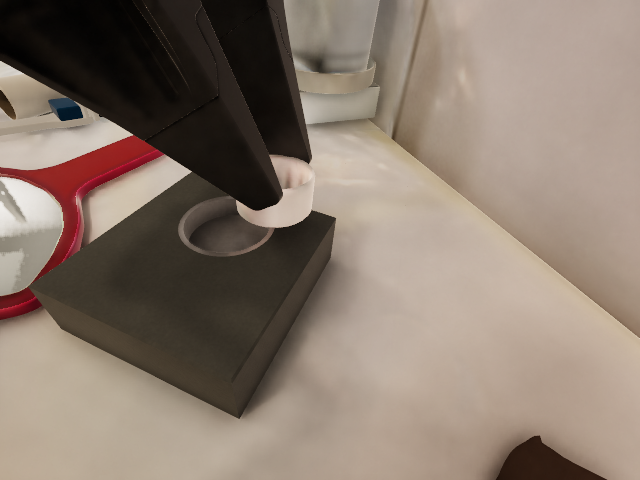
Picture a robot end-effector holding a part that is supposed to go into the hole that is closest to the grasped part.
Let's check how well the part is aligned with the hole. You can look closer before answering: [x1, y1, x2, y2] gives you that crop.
[160, 70, 460, 370]
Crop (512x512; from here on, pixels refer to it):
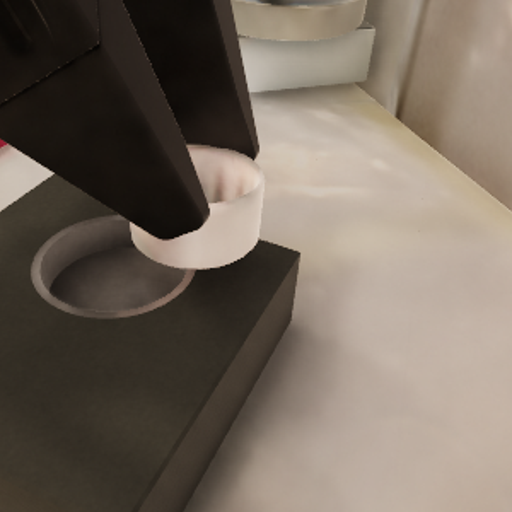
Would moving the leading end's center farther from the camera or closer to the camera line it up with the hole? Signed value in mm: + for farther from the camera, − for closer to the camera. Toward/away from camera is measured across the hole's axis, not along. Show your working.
Leading end at (196, 235), hole at (116, 261)
Gap along the axis ≈ 10.0 mm
Pushed straight in, it lands at (196, 270)
Its miss has a component of 14.0 px closer to the camera
Scale that way ≈ 2.81 px/mm
Offset = 14.0 / 2.81 = 5.0 mm
=> 5.0
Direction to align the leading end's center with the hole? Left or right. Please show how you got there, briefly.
Leading end at (196, 235), hole at (116, 261)
Gap along the axis ≈ 10.0 mm
Pushed straight in, it lands at (196, 270)
Its miss has a component of 79.7 px right
Scale that way ≈ 4.45 px/mm
Offset = 79.7 / 4.45 = 17.9 mm
=> left
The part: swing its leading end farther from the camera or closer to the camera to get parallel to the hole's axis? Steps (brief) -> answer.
If it were straight, the part would be seen about 53° from end-on
It's seen about 58° from end-on
Its back end leans 58 - 53 = 5° farther from the camera, so its leading end points closer to the camera
=> farther
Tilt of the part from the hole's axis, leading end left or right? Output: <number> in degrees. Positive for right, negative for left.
0
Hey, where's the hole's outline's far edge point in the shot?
(116, 219)
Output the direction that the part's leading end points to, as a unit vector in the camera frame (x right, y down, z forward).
[-0.06, 0.80, 0.60]
